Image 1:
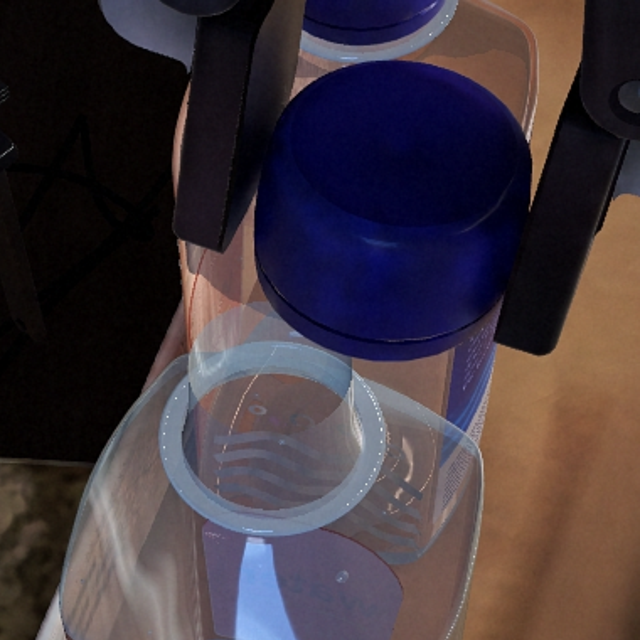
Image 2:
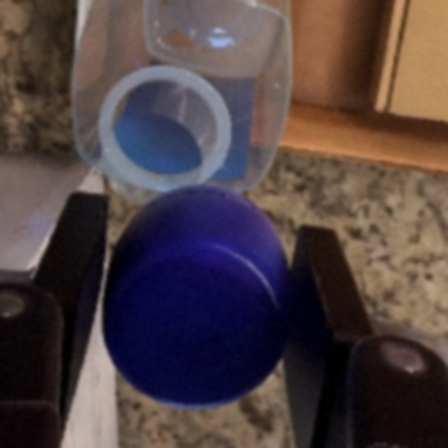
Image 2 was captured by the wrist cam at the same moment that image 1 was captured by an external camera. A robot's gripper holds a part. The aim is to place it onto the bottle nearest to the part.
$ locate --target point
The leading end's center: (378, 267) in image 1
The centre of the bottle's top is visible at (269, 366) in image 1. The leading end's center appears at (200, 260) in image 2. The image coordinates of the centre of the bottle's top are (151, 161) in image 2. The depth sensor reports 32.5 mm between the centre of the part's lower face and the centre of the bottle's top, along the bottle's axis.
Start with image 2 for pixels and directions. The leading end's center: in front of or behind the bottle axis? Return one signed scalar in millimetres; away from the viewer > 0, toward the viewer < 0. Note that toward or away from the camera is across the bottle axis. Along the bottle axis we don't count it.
0.1
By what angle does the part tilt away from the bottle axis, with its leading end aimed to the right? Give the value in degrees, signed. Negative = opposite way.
-3
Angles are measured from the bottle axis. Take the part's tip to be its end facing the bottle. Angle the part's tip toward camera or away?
toward
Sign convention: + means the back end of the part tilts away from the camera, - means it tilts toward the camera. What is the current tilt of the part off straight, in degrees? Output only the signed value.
-5
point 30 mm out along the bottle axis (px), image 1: (267, 236)
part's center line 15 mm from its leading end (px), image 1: (394, 184)
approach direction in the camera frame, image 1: [0.13, 0.55, 0.82]
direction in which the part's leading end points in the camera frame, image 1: [0.04, 0.60, 0.80]
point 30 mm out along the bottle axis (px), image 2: (123, 229)
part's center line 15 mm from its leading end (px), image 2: (197, 305)
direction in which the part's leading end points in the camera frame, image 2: [-0.03, -0.19, 0.98]
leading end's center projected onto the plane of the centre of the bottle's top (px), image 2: (215, 181)
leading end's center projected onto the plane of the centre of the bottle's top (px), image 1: (368, 408)
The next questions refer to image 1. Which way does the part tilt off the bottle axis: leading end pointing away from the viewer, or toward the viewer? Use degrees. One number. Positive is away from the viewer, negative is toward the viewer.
-4
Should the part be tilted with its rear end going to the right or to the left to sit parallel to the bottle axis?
left
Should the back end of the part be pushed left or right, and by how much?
Left, 5°
